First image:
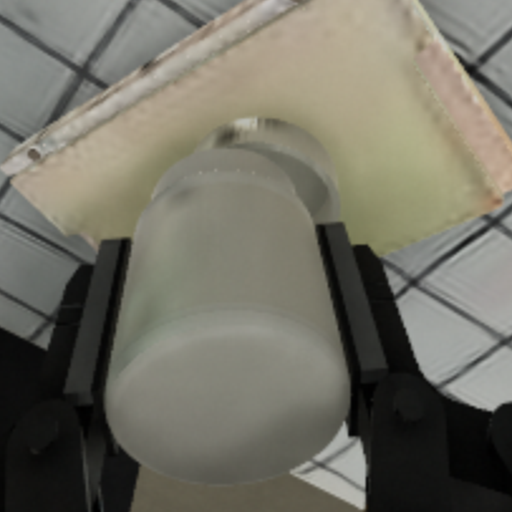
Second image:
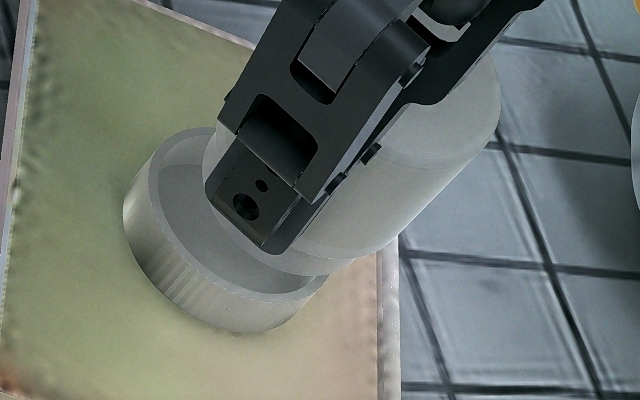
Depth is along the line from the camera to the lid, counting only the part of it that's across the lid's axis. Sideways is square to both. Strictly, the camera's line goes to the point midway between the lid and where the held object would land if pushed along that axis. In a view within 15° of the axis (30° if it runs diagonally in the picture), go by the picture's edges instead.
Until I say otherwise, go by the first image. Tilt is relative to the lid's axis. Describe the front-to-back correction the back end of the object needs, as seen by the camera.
Leaning away from the camera

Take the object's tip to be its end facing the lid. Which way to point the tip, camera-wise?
Toward the camera.

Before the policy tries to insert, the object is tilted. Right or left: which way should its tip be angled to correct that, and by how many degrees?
Right, 7 degrees

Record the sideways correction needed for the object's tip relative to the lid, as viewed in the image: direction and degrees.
Right, 7°

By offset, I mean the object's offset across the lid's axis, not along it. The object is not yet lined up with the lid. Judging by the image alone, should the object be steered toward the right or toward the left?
Toward the right

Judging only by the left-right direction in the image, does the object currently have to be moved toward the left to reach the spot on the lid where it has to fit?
No

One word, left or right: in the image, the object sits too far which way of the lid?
left

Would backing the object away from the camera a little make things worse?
No
